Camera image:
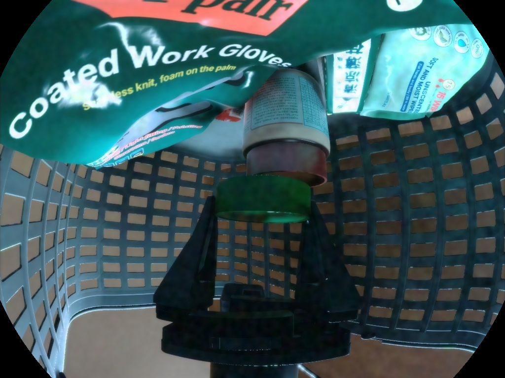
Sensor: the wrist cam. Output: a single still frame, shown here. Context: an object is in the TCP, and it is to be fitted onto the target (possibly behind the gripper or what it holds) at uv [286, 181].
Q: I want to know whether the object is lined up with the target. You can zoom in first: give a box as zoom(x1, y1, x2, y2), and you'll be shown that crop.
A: zoom(140, 60, 390, 310)
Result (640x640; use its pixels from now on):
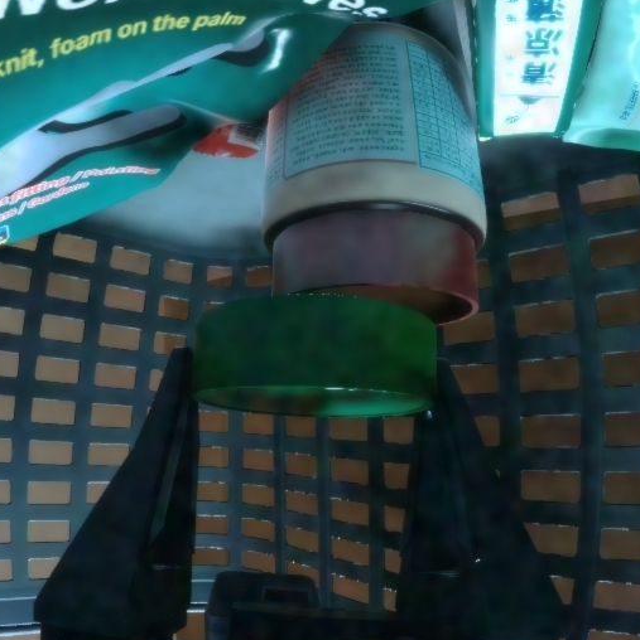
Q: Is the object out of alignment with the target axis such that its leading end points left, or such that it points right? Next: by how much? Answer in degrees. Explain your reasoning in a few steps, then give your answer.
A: Leading end at (315, 333)
20 mm back along its center line: (313, 404)
If it were straight, that would be at (313, 404)
The difference has a component of 0.3 px right
At about 3.64 px/mm, that's 0.3 / 3.64 = 0.1 mm
Its back end leans asin(0.1 / 20) = 0° that way
Final answer: 0 degrees
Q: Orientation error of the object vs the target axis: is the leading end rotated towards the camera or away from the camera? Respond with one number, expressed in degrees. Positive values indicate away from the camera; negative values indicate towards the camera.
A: 5
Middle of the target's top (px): (374, 311)
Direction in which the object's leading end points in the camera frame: [0.04, -0.96, 0.27]
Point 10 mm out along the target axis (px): (374, 346)
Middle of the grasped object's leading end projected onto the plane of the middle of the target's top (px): (316, 310)
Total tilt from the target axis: 5 degrees
